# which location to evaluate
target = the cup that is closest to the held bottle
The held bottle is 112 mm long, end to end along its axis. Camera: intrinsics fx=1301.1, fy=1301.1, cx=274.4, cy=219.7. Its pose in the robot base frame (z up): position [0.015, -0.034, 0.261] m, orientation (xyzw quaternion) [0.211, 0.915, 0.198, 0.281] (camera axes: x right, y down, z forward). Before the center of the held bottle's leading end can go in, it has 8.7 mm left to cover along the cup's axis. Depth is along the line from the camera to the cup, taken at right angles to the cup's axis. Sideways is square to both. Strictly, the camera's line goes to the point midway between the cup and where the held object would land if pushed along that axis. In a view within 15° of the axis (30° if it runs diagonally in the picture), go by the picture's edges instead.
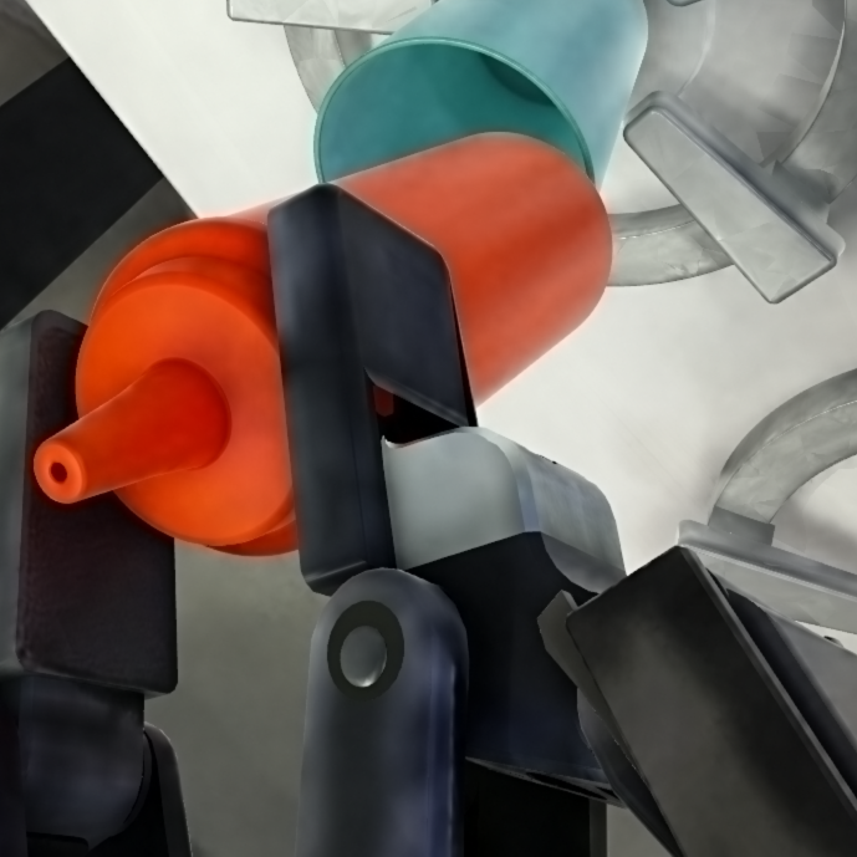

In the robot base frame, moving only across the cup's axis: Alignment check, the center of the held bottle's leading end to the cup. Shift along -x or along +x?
+x
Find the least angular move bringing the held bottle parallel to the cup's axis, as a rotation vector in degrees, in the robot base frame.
[-18, 6, 0]
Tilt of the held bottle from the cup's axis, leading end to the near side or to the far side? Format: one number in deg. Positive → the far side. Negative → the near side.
+15
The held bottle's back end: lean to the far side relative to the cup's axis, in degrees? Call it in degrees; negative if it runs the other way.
-15
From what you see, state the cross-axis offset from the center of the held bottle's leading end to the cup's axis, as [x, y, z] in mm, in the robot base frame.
[8.3, -10.5, 0.0]
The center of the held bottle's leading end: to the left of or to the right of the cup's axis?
Right
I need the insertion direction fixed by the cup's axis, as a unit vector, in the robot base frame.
[0.00, 0.00, -1.00]
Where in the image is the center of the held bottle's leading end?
(504, 241)
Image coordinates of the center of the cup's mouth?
(447, 175)
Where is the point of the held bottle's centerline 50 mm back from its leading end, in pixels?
(370, 312)
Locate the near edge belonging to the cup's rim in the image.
(514, 68)
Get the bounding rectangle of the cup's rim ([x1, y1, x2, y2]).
[319, 43, 586, 295]
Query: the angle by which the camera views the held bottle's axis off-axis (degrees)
22°
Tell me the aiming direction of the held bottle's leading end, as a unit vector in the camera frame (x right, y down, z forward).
[0.48, -0.16, 0.86]
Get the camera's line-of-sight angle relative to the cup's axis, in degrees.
34°
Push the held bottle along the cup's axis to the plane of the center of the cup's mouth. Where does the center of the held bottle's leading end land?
(520, 214)
